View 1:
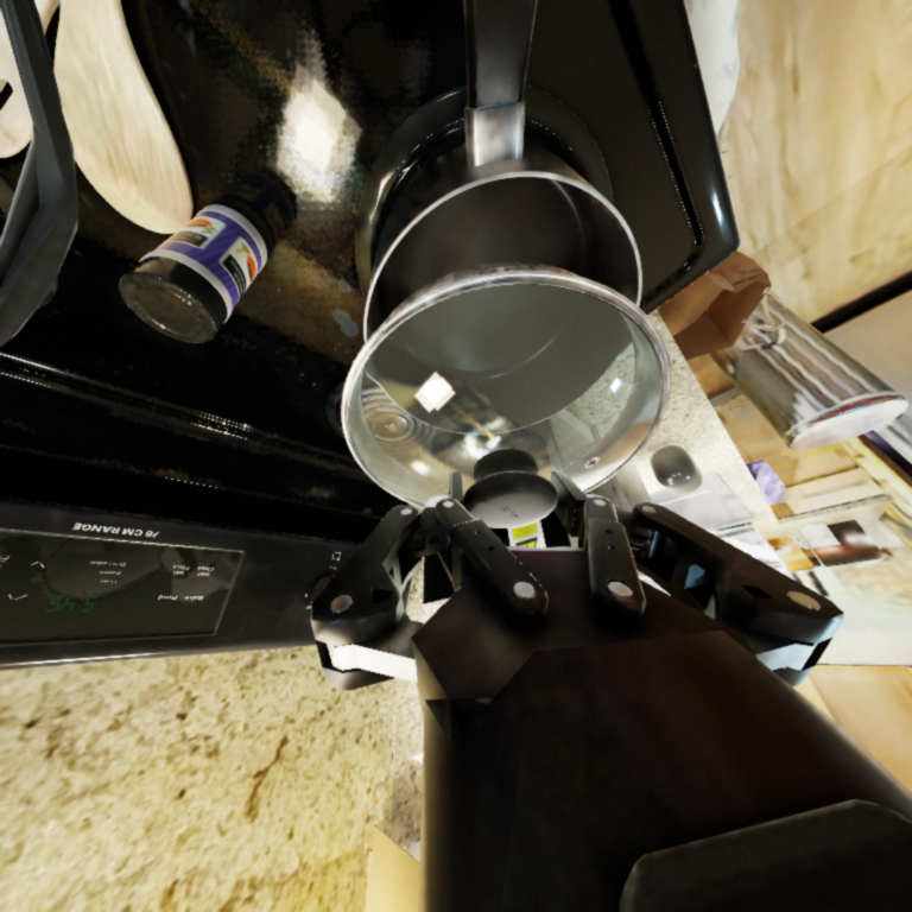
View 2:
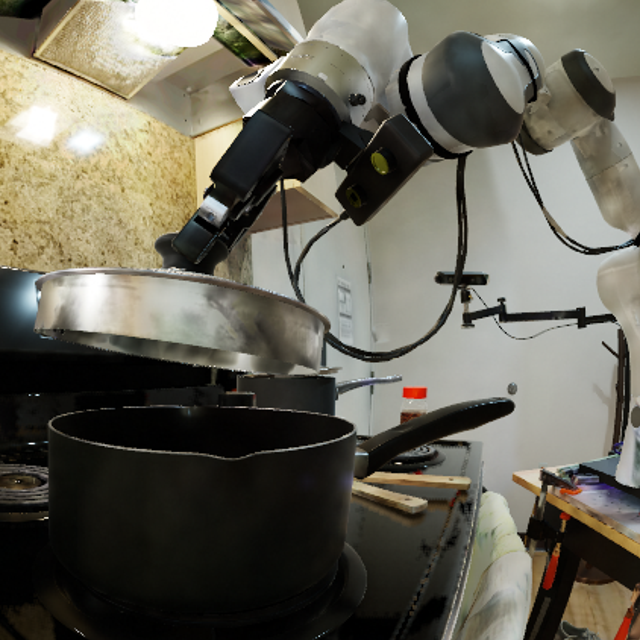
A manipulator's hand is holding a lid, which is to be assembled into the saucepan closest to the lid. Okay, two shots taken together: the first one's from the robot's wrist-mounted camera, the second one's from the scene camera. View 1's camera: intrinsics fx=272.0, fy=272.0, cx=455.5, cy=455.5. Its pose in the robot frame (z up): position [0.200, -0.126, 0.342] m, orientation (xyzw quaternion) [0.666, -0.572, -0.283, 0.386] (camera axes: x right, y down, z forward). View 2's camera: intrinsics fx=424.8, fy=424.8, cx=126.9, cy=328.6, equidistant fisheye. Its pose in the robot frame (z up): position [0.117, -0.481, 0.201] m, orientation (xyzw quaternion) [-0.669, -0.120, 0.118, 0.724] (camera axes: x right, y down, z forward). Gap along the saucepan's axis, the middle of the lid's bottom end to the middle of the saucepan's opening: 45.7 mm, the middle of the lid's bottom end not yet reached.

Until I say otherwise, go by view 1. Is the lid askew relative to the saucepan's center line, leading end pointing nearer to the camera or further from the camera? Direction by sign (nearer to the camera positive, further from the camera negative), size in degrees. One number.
-8.5

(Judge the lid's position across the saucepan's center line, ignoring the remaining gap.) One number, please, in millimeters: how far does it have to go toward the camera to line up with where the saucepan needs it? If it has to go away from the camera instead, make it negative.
+17.5 mm

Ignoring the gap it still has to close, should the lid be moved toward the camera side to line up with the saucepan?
Yes

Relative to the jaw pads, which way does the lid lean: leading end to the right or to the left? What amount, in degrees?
0.3° left
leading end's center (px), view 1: [493, 415]
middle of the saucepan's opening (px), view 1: [496, 354]
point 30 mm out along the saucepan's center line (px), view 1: [502, 380]
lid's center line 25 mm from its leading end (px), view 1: [497, 438]
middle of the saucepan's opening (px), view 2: [203, 423]
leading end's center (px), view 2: [175, 356]
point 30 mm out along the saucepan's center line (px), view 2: [204, 379]
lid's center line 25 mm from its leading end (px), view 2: [181, 320]
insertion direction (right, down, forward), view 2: [-0.02, 1.00, -0.08]
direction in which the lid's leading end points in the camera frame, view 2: [-0.16, 0.98, -0.10]
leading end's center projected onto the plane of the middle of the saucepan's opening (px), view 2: [174, 421]
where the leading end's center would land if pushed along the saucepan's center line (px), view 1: [486, 374]

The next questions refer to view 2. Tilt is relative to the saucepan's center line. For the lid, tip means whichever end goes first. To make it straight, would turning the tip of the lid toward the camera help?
No

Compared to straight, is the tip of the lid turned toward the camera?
Yes
